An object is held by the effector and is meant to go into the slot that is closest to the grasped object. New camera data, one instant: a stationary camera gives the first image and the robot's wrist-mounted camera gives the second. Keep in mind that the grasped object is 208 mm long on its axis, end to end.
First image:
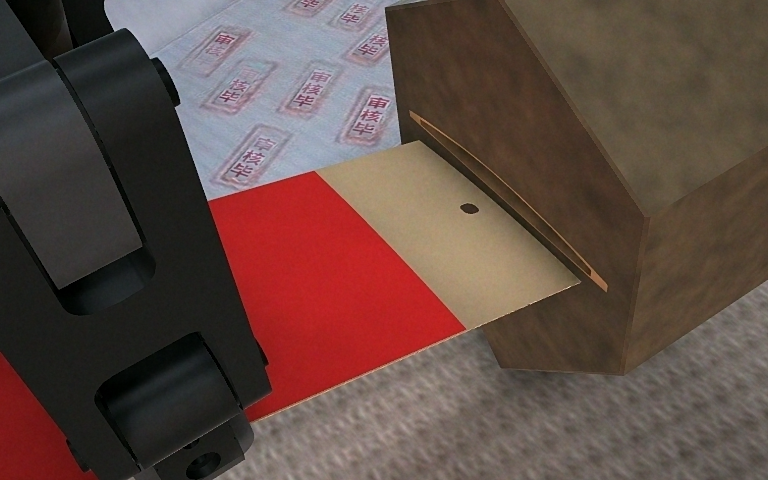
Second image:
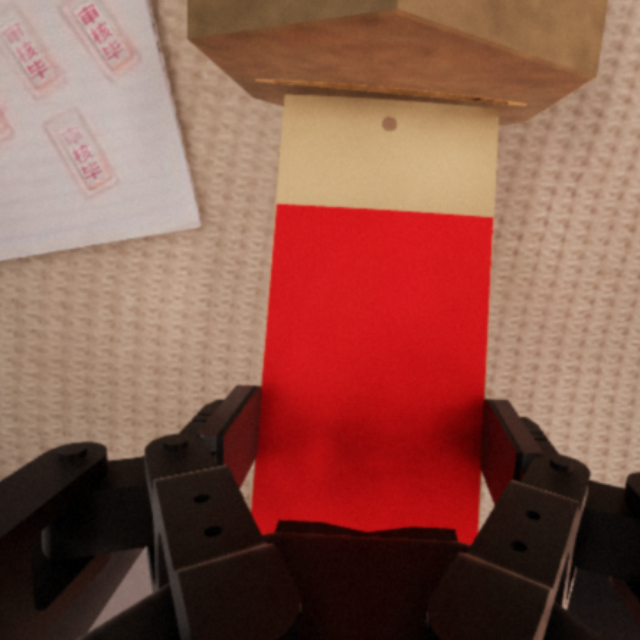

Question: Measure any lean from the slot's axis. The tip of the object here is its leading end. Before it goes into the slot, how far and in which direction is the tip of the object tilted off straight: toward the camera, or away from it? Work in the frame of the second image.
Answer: 14° away from the camera

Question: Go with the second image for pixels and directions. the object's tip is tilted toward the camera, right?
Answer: no

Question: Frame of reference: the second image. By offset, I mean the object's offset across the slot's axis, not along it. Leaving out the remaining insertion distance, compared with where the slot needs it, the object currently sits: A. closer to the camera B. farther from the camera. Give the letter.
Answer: B

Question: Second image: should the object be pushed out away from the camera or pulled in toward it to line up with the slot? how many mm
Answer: pulled in toward the camera, 5.5 mm

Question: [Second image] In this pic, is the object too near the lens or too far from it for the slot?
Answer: Too far
